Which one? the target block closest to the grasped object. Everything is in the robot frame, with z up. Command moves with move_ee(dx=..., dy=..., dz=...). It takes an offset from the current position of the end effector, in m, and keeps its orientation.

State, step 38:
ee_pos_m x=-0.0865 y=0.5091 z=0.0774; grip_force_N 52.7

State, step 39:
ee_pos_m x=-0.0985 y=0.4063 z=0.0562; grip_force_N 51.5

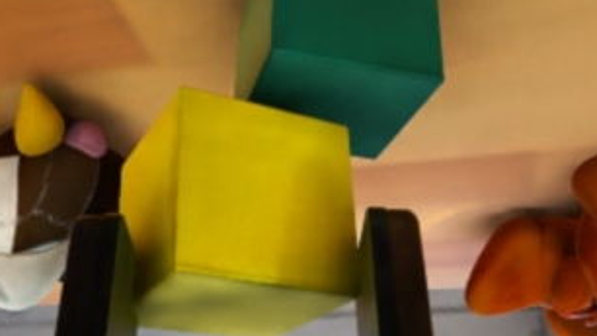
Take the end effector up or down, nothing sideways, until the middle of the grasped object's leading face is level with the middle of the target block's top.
move_ee(dx=0.0000, dy=0.0000, dz=-0.0078)

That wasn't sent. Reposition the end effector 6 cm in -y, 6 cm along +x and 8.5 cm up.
move_ee(dx=0.0600, dy=-0.0600, dz=0.0850)

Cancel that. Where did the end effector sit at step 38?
x=-0.0865 y=0.5091 z=0.0774
